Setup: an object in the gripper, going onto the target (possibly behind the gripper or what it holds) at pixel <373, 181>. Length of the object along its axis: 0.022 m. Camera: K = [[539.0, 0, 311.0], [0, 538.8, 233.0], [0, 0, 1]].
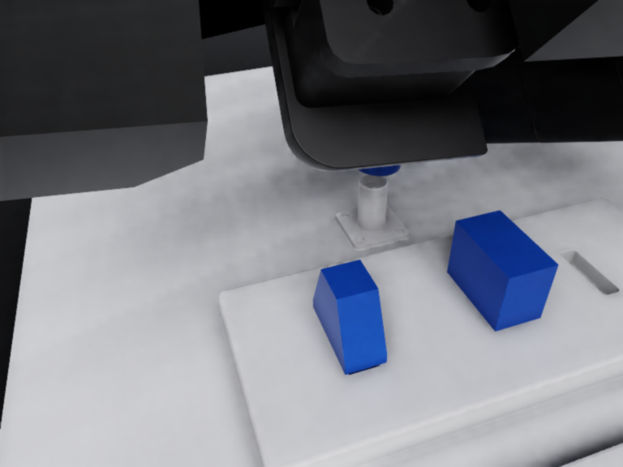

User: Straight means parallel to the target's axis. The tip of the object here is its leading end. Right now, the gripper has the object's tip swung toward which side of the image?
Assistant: Left

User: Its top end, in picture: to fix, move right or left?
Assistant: left

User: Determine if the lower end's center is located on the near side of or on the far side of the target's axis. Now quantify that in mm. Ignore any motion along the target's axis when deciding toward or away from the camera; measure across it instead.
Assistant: 4.9 mm to the far side

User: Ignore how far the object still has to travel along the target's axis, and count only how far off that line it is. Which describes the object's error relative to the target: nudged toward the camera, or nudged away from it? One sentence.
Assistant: It's nudged away from the camera.

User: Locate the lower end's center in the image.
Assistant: (376, 163)

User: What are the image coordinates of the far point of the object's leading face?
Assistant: (376, 151)

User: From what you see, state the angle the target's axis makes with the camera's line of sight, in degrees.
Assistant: 57.6

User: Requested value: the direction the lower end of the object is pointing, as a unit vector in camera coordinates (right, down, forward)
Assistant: [-0.06, 0.78, 0.62]

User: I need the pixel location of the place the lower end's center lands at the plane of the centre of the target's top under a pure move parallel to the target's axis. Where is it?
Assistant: (375, 172)
